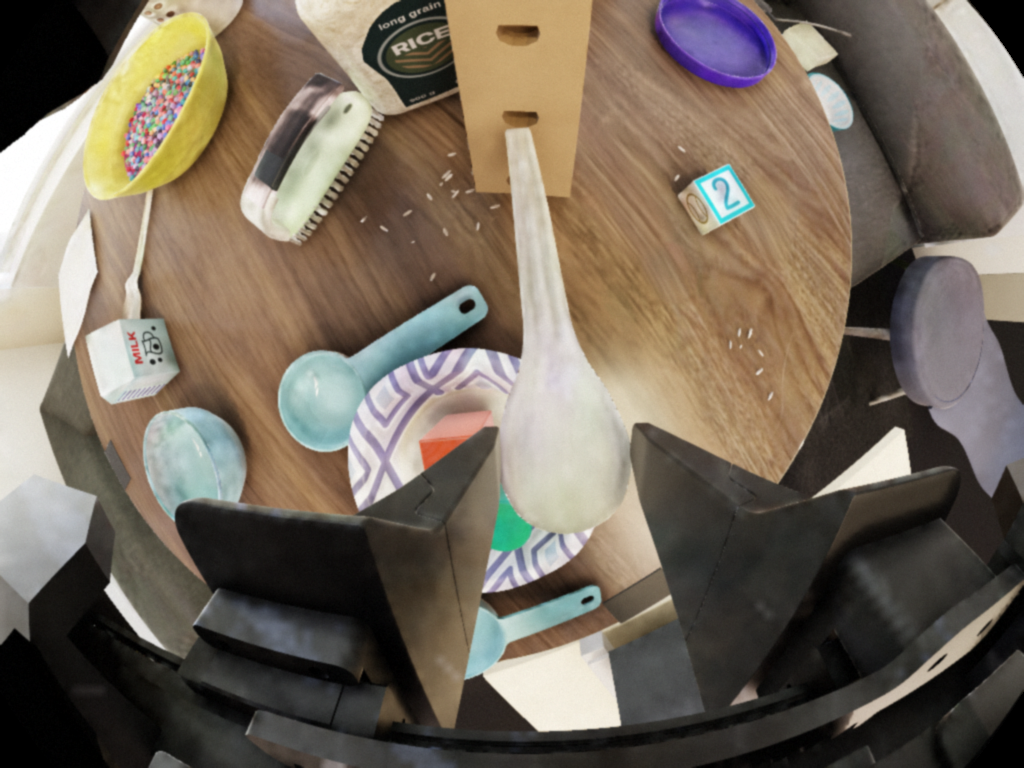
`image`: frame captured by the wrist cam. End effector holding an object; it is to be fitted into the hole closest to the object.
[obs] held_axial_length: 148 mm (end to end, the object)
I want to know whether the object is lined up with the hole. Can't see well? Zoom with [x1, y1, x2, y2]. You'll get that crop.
[460, 100, 570, 210]
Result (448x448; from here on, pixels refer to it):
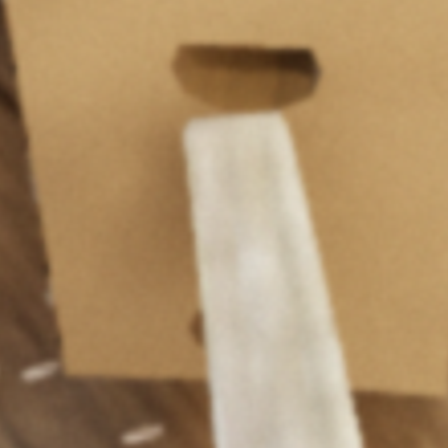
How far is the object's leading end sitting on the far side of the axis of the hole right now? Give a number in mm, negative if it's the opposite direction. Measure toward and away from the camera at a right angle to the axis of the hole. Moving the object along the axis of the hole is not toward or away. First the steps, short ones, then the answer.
Leading end at (235, 127), hole at (246, 79)
Gap along the axis ≈ 7.9 mm
Pushed straight in, it lands at (242, 80)
Its miss has a component of 1.6 px to the far side
Scale that way ≈ 7.2 px/mm
Offset = 1.6 / 7.2 = 0.2 mm
Final answer: 0.2
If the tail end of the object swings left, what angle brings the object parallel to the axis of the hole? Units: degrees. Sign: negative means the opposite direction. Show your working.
Leading end at (235, 127)
30 mm back along its center line: (271, 337)
If it were straight, that would be at (204, 336)
The difference has a component of 66.7 px right
At about 11.31 px/mm, that's 66.7 / 11.31 = 5.9 mm
Its tail end leans asin(5.9 / 30) = 11° that way, so its leading end points left
Final answer: 11
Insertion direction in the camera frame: [0.10, -0.96, 0.25]
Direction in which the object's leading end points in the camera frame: [-0.10, -0.96, 0.25]
